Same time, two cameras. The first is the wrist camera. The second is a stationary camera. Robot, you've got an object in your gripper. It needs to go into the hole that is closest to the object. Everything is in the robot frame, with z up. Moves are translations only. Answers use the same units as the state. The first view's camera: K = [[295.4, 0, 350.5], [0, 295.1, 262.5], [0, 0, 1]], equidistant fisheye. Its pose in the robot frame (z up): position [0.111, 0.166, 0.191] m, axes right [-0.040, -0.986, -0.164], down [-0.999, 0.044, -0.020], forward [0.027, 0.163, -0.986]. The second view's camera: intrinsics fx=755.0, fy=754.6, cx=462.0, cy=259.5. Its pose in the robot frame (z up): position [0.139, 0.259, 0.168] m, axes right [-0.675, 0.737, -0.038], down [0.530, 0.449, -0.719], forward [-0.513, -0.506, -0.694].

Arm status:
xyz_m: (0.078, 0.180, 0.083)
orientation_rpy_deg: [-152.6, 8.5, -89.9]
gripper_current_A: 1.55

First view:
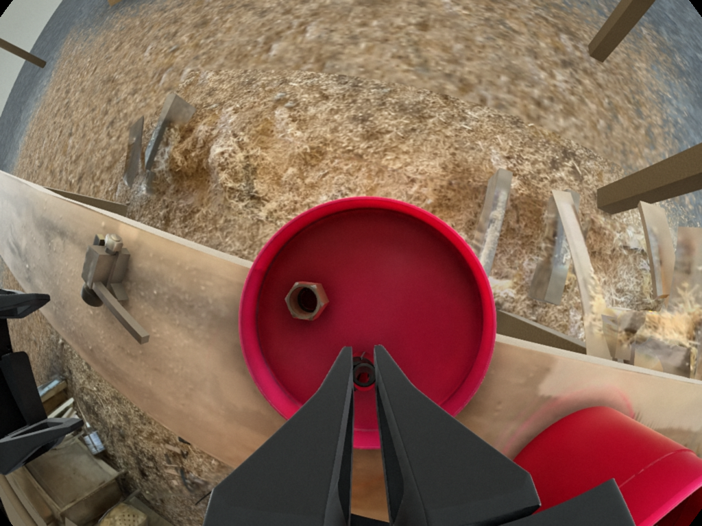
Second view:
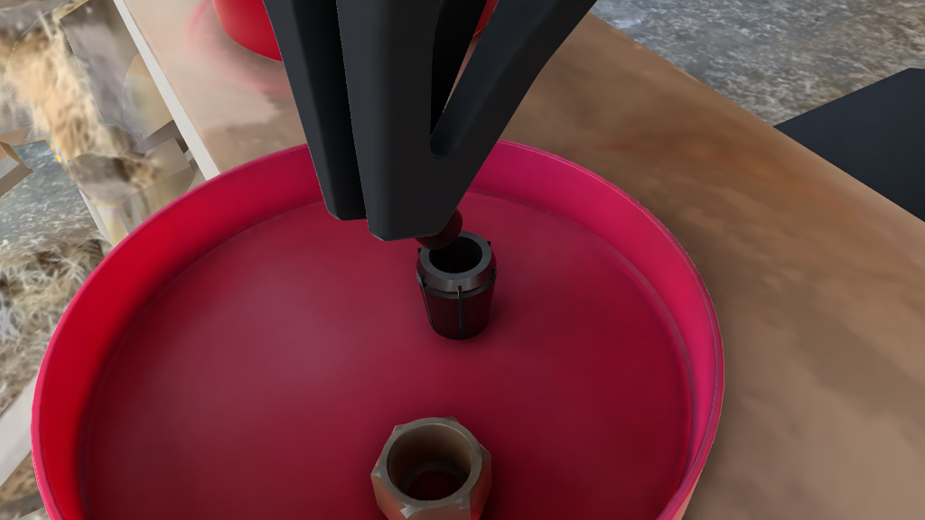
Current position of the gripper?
(0.078, 0.180, 0.083)

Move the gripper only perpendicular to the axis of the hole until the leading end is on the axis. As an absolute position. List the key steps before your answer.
Now at (0.078, 0.180, 0.083)
Move by (0.000, 0.004, 0.000)
x: 0.078 + 0.000 = 0.078
y: 0.180 + 0.004 = 0.184
z: 0.083 + 0.000 = 0.083
So: (0.078, 0.184, 0.083)

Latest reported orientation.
[-152.6, 8.5, -89.9]
